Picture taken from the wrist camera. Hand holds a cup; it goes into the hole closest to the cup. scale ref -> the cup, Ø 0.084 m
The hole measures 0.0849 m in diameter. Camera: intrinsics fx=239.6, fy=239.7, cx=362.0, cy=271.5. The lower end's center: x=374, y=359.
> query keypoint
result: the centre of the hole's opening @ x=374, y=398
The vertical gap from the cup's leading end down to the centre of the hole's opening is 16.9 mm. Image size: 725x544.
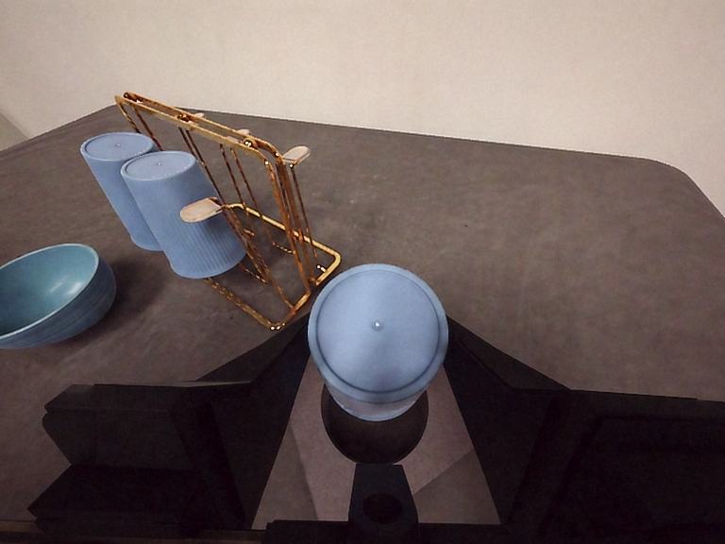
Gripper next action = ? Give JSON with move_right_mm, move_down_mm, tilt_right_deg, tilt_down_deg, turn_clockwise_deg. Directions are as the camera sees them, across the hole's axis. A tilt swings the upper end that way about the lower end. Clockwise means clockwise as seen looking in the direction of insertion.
{"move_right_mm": -0.9, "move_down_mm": 25.2, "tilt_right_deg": 1, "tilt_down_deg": -10, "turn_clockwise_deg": 0}

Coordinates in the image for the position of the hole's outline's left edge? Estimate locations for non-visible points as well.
x=321, y=398

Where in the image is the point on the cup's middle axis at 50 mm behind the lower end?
x=375, y=348

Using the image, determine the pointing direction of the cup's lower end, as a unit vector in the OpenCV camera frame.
[0.04, 0.45, 0.89]

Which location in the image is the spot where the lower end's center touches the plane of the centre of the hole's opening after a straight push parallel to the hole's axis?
x=374, y=365

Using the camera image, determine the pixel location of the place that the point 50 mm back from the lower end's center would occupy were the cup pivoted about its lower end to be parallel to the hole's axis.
x=376, y=334
